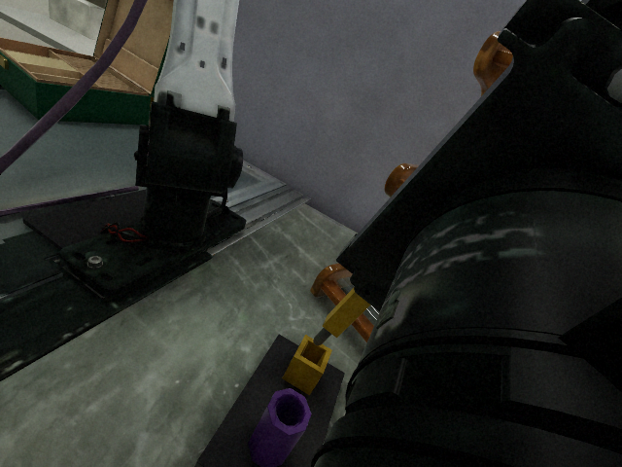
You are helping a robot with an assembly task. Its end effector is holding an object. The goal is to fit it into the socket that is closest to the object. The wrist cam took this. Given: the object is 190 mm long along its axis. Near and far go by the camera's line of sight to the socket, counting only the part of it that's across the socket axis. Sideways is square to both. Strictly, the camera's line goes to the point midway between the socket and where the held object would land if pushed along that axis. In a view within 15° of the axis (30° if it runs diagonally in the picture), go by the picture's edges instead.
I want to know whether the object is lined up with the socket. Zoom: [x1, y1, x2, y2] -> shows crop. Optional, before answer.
[290, 300, 390, 400]
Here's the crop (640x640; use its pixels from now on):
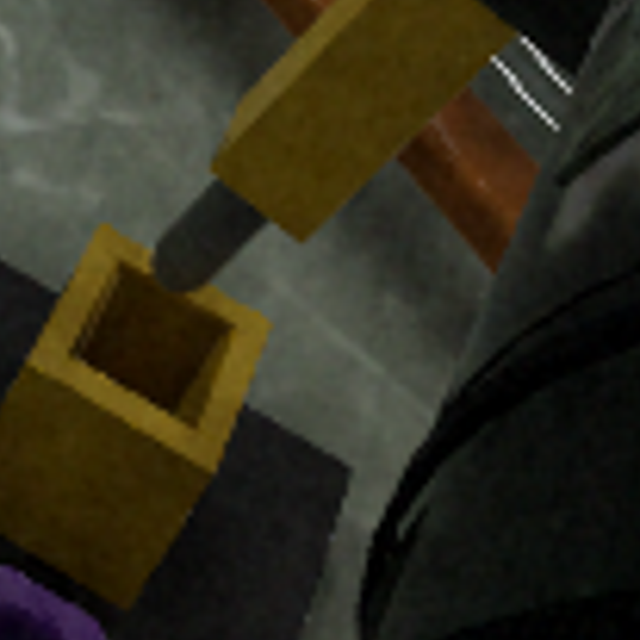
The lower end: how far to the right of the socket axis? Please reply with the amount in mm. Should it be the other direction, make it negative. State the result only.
-3
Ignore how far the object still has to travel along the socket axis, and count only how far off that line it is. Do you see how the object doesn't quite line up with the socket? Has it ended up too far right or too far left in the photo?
It's ended up too far left.
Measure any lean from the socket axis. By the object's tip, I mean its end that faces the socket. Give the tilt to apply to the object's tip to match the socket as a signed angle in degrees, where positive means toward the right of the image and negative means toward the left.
+11°
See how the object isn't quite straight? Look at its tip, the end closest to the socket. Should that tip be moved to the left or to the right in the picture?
Right
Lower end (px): (168, 274)
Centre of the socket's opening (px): (155, 340)
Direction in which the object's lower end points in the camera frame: [-0.54, 0.71, 0.45]
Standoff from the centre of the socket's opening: 10 mm
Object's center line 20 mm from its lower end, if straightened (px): (229, 168)
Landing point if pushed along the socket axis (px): (140, 324)
